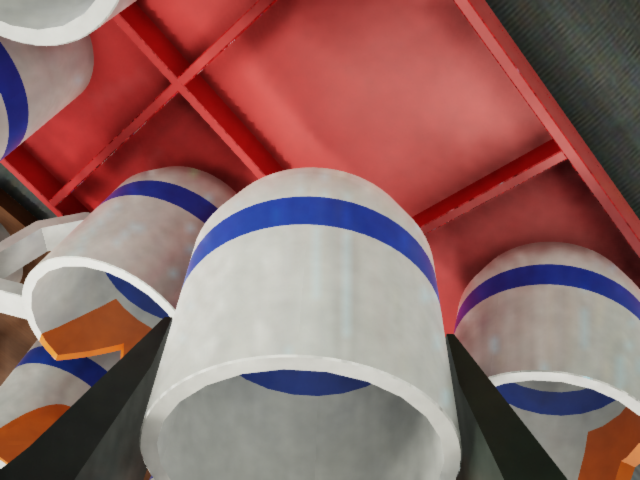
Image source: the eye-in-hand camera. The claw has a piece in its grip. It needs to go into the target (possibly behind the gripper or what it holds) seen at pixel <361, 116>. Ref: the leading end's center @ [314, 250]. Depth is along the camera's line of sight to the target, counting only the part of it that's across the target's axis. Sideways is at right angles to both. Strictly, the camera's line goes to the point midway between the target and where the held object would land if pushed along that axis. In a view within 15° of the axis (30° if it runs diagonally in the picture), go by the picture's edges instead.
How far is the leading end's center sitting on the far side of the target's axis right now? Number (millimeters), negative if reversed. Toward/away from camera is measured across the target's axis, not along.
17.4
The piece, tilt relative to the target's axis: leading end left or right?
Left
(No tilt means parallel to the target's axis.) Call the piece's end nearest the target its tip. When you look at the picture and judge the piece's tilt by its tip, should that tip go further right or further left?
The tip should go further right.
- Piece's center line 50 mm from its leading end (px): [302, 423]
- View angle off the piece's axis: 40 degrees
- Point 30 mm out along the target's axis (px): [332, 168]
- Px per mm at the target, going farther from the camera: 3.3
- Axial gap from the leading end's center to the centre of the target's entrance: 39.3 mm
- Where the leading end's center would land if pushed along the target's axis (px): [353, 172]
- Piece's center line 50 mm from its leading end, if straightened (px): [236, 406]
